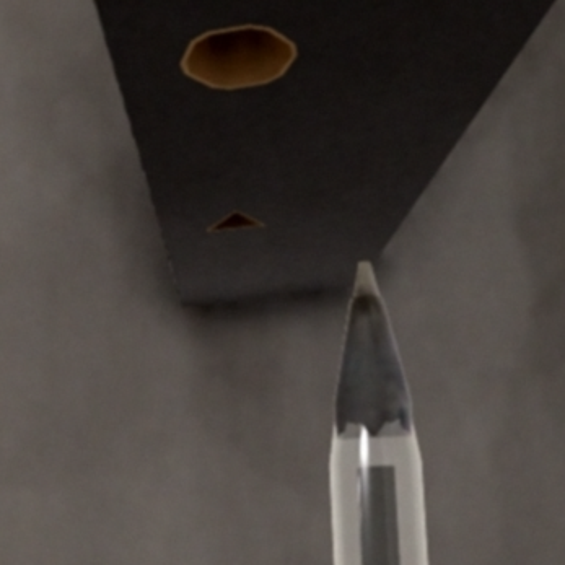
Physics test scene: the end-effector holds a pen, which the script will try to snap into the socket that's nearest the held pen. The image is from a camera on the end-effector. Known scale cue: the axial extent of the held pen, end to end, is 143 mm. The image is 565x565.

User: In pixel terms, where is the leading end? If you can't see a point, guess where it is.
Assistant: (364, 262)
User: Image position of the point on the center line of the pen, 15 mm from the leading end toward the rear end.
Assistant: (374, 436)
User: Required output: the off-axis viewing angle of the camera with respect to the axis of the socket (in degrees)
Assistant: 60
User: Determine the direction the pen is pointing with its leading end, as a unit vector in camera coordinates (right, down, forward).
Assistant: [-0.05, -0.99, 0.13]
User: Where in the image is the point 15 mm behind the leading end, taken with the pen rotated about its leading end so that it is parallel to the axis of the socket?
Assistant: (393, 434)
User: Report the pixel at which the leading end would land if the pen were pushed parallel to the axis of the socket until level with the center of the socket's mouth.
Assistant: (331, 62)
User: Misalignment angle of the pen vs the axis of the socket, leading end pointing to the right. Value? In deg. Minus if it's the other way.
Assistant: 6
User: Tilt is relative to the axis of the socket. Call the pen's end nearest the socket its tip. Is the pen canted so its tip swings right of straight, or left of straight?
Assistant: Right
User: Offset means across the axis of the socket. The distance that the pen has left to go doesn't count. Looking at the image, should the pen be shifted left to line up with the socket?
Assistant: Yes
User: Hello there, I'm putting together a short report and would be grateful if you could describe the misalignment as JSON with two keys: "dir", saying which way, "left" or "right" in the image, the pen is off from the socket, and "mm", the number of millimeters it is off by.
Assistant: {"dir": "right", "mm": 8}
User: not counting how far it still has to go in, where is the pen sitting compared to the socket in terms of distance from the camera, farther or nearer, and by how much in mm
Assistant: farther, 3 mm
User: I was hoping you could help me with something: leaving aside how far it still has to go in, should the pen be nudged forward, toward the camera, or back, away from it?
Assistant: forward
